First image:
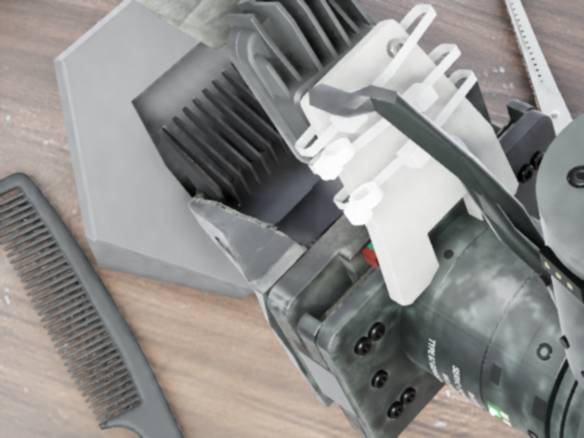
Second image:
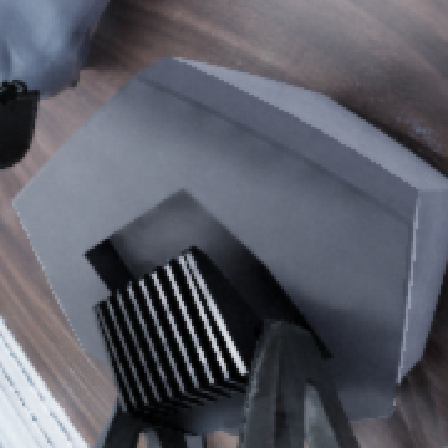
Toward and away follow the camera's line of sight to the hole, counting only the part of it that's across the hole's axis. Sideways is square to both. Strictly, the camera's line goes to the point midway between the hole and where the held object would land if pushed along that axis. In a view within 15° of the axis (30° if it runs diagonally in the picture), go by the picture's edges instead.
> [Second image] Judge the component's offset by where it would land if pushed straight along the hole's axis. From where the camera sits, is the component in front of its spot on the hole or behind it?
behind
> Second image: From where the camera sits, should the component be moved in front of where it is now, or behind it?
in front
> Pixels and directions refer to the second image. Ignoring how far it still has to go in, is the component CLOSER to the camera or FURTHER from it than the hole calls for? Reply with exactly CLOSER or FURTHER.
FURTHER
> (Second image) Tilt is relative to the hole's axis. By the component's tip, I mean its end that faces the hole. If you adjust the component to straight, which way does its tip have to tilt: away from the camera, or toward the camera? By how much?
Toward the camera, 6 degrees
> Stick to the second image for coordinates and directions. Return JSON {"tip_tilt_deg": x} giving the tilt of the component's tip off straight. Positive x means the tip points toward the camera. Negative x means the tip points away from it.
{"tip_tilt_deg": -6}
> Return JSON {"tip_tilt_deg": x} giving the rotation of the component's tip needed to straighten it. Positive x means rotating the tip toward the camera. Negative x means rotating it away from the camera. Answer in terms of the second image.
{"tip_tilt_deg": 6}
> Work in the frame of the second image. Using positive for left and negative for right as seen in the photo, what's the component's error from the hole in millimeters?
-7.7 mm
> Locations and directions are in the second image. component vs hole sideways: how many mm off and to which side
7.7 mm, right
